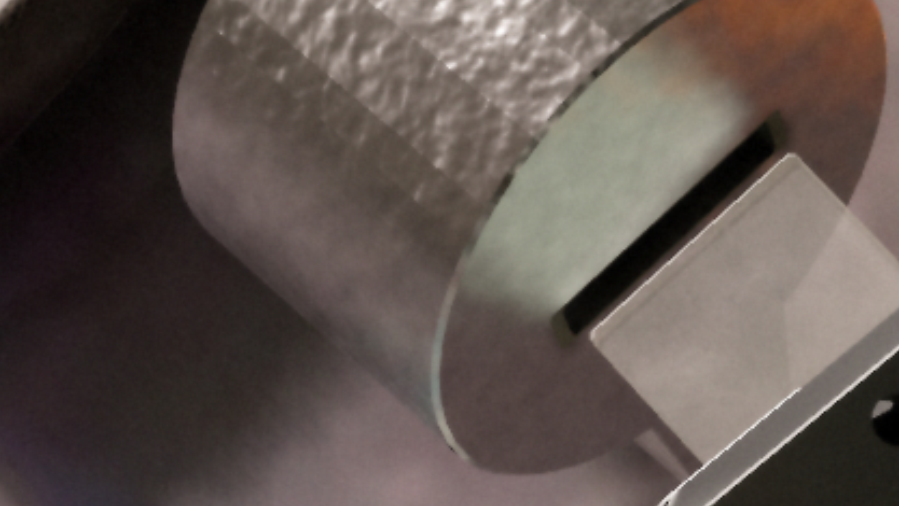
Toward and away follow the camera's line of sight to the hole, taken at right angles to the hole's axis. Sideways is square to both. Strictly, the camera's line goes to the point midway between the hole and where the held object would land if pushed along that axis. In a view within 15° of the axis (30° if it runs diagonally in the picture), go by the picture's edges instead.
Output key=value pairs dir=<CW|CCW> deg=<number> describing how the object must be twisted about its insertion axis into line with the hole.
dir=CW deg=10

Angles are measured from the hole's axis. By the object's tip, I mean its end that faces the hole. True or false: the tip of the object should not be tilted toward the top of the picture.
True

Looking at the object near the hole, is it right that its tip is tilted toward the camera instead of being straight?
Yes

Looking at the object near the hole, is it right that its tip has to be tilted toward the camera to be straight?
No
